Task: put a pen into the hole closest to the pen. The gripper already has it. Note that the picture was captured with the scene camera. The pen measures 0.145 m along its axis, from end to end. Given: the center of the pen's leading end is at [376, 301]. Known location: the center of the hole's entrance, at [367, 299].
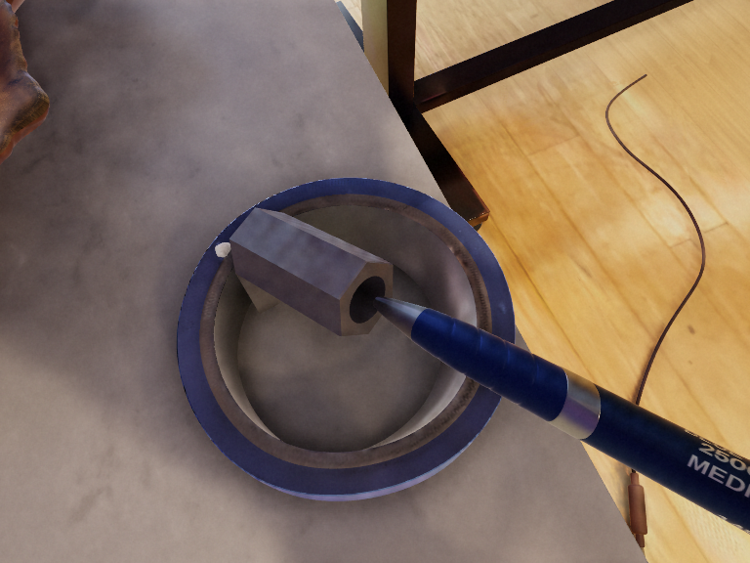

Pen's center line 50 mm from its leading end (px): [569, 402]
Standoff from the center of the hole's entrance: 0.2 cm
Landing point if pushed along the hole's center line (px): [372, 299]
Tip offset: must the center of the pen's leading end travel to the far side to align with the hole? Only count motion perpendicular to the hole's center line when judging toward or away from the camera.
No
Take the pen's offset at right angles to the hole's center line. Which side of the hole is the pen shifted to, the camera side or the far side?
The far side, 2 mm.
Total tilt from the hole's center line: 0°
